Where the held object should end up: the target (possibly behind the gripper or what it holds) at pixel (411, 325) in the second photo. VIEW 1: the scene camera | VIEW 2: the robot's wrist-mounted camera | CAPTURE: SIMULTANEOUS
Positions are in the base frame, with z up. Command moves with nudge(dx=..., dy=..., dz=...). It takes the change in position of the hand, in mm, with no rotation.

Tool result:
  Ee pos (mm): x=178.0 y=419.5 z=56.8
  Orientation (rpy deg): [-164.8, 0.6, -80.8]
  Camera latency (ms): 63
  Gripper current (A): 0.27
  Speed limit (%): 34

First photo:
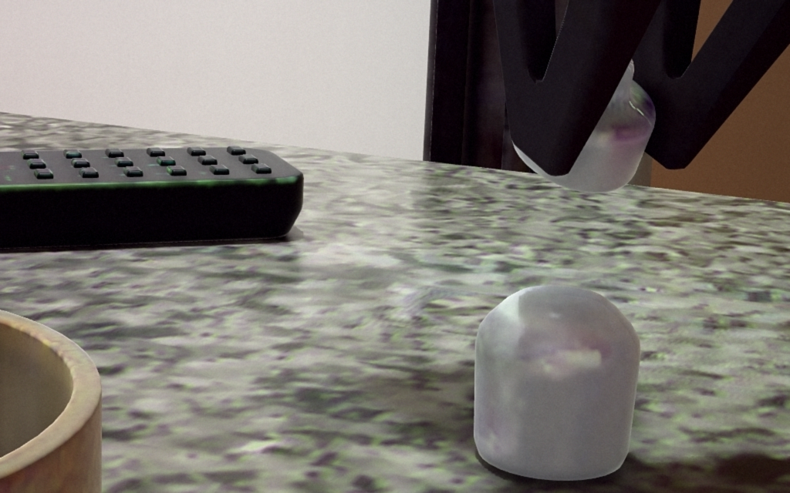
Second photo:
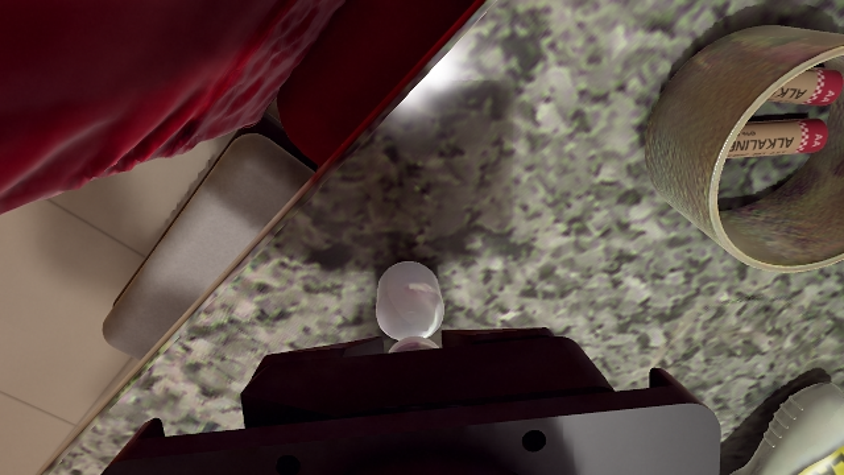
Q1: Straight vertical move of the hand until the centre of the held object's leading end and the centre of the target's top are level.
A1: nudge(dx=0.0, dy=0.0, dz=-25.5)

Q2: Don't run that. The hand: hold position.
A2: nudge(dx=0.0, dy=0.0, dz=0.0)
